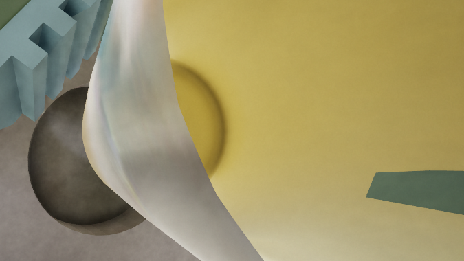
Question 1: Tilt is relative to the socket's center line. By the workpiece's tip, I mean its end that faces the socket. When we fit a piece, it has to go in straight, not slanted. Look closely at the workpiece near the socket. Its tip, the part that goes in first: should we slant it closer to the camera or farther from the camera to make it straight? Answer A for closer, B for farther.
A
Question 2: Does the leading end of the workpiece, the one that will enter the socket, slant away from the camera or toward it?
away
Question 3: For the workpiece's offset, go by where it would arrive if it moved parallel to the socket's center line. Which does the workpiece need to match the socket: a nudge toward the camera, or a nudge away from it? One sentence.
It needs a nudge toward the camera.
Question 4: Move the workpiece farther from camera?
No
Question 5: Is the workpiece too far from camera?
Yes
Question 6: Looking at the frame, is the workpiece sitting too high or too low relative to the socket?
Too high
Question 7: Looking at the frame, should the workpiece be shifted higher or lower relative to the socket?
Lower
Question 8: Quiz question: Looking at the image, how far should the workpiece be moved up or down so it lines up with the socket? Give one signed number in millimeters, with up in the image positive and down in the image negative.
-11.3 mm
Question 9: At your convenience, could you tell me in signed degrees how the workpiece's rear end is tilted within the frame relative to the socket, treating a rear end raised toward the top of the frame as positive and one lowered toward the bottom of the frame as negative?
+2°
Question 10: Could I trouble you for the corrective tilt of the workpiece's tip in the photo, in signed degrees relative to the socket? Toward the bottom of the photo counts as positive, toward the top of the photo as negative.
-2°
